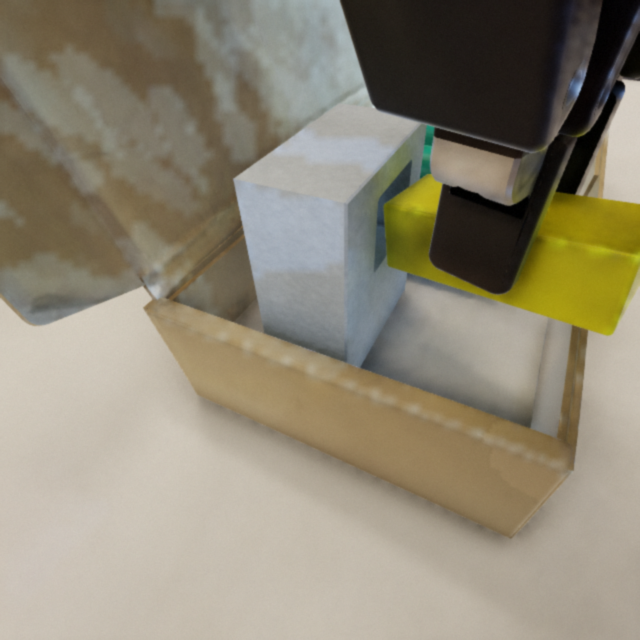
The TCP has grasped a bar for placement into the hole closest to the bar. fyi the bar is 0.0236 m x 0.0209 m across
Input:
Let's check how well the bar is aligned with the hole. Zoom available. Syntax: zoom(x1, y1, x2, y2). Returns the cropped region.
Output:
zoom(280, 60, 640, 420)
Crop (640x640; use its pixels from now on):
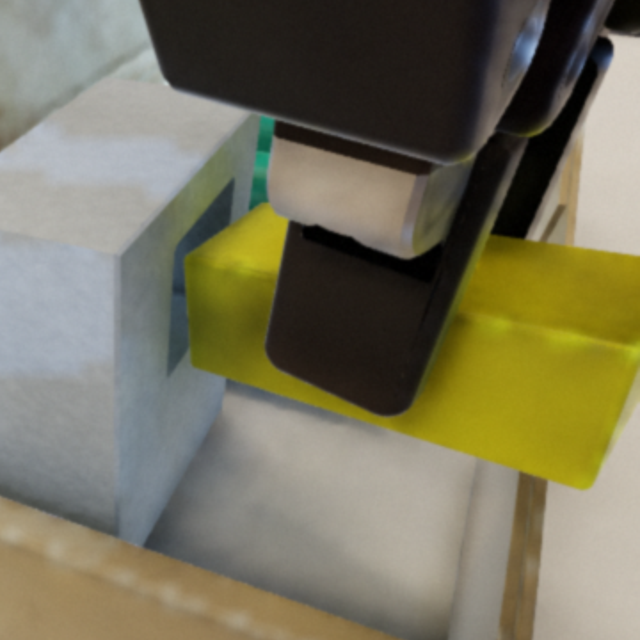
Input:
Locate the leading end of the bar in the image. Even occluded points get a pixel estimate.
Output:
(224, 284)
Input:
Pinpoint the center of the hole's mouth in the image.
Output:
(200, 277)
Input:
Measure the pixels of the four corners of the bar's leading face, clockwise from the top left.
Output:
(180, 255), (261, 199), (261, 308), (188, 368)
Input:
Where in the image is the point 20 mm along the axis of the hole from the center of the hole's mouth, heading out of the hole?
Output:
(316, 303)
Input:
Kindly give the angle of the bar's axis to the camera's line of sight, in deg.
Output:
60°
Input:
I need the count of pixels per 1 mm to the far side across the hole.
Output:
1.5
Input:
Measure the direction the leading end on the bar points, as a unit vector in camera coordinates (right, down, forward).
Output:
[-0.73, -0.34, 0.60]
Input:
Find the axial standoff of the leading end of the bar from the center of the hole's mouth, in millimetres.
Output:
4.4 mm
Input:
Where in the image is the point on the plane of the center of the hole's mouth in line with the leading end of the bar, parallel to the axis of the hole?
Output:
(200, 279)
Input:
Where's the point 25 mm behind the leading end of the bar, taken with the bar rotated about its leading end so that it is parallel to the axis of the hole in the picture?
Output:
(374, 317)
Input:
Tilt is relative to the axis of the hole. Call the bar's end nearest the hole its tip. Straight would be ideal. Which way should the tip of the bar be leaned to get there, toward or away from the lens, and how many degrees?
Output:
Toward the lens, 17°
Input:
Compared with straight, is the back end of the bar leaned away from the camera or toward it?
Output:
Toward the camera
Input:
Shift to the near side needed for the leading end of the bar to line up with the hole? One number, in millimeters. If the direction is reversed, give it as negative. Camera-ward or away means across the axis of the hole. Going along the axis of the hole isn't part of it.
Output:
0.1
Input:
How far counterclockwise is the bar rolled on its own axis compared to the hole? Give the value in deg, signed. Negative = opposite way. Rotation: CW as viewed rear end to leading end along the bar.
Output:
0
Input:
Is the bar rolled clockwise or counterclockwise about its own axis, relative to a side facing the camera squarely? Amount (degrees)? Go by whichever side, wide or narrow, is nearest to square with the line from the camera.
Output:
Counterclockwise, 32°
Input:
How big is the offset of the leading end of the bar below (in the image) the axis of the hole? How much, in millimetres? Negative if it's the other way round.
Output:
0.2
